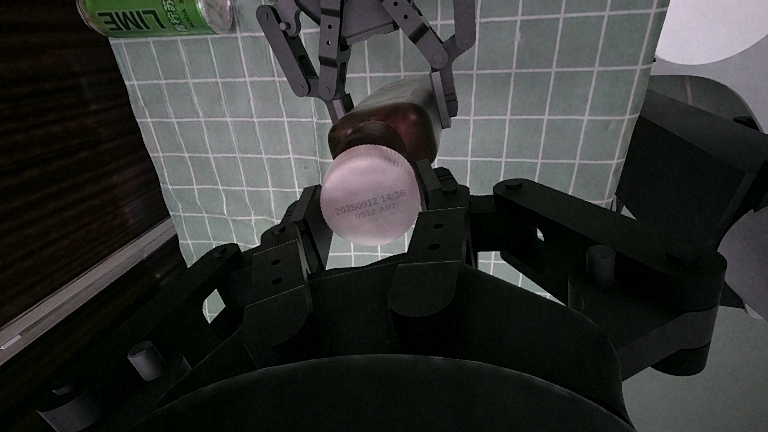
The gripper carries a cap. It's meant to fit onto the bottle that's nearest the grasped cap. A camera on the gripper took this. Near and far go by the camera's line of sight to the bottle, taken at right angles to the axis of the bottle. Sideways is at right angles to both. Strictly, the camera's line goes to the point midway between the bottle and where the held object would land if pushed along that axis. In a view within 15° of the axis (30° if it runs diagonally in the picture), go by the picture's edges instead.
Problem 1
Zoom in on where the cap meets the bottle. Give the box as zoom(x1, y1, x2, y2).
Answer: zoom(300, 50, 480, 230)
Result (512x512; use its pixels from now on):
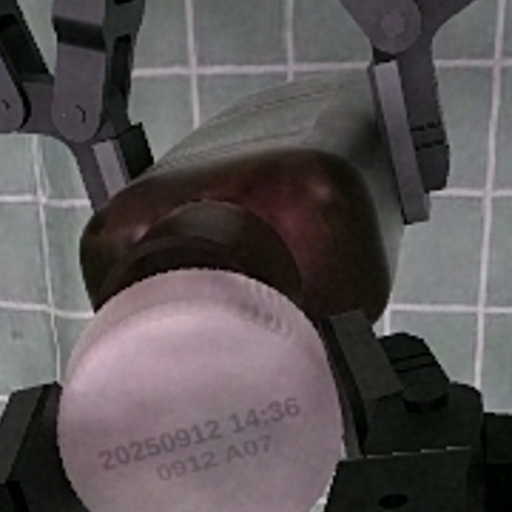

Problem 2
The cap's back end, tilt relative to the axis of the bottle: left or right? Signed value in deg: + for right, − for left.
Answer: 13

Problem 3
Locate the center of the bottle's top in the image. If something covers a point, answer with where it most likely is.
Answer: (189, 333)

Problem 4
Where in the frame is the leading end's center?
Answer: (199, 397)

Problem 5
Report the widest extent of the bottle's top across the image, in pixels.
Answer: 201 px

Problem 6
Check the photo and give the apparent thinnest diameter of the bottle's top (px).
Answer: 179 px

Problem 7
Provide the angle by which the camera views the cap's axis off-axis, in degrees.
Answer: 25°

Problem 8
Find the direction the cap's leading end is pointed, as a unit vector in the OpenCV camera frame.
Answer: [-0.05, -0.49, 0.87]

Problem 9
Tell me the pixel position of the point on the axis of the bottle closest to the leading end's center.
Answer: (155, 384)

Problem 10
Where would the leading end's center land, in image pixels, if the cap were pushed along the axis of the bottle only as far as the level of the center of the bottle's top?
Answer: (228, 345)
